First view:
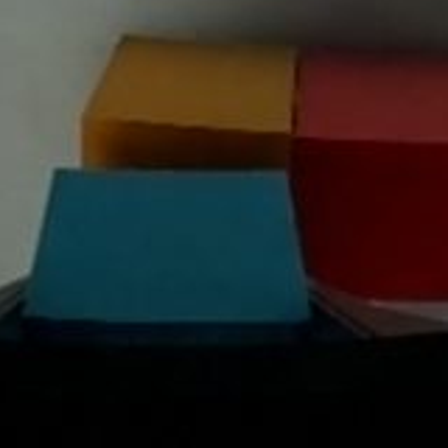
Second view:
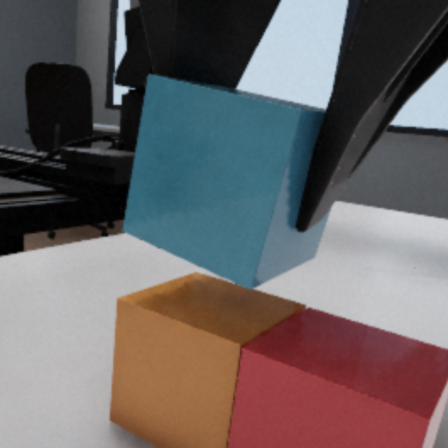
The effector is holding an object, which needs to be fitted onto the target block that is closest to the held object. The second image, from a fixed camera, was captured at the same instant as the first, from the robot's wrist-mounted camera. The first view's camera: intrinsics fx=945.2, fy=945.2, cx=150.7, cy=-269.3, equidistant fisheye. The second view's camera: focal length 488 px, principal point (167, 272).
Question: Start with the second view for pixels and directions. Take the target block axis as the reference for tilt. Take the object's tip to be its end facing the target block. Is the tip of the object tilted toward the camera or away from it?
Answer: away
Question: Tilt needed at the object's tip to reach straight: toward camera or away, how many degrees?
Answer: Toward, 5°
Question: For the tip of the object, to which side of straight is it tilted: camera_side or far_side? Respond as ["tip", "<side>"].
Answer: ["tip", "far_side"]
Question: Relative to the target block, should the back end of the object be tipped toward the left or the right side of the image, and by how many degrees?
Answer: Toward the left side, 7 degrees
